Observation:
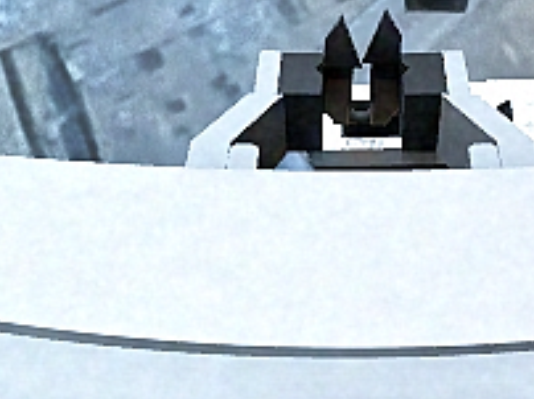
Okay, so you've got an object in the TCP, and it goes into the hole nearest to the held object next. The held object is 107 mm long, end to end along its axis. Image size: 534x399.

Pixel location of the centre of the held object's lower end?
(359, 118)
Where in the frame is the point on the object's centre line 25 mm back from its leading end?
(360, 102)
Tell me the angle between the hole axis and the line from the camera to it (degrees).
14
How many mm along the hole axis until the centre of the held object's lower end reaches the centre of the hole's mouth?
Hard to tell from nearly end-on: roughly 0 to 27 mm. A side view would help.
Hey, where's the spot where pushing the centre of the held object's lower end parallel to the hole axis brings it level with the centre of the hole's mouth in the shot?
(360, 124)
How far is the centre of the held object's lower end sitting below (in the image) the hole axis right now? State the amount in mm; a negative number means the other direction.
+2
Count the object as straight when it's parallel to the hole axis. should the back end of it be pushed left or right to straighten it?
left
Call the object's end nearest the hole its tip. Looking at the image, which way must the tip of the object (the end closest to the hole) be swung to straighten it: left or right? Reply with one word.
right
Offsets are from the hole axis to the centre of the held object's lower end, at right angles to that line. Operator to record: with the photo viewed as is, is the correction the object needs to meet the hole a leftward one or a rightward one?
Rightward
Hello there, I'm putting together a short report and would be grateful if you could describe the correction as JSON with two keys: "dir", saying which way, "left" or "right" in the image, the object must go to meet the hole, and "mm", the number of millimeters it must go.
{"dir": "right", "mm": 6}
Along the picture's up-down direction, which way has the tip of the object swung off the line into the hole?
Upward
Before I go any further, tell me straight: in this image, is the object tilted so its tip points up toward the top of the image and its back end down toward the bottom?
Yes
